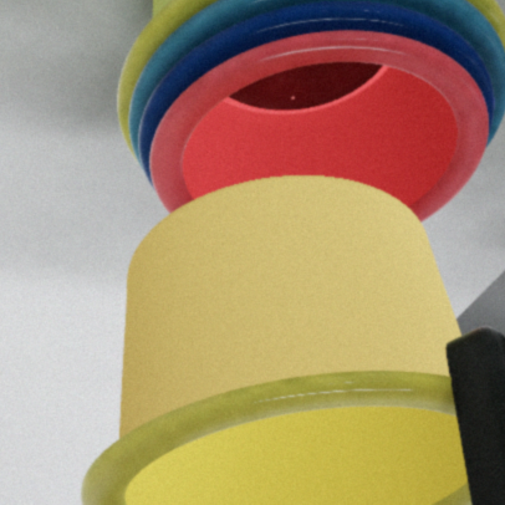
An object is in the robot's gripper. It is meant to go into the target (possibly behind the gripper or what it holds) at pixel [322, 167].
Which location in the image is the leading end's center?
[278, 261]
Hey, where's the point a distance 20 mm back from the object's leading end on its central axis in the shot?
[293, 364]
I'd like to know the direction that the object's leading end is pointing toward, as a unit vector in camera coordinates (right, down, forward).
[-0.12, -0.71, 0.69]
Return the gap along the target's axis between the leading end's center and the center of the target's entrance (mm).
23.1
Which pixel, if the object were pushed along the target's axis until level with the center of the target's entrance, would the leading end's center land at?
[264, 161]
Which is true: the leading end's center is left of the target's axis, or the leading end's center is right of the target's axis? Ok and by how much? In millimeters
11.4 mm left
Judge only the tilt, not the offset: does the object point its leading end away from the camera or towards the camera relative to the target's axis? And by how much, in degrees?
1 deg away
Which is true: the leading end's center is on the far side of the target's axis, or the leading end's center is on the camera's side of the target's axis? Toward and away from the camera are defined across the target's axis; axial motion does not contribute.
camera's side
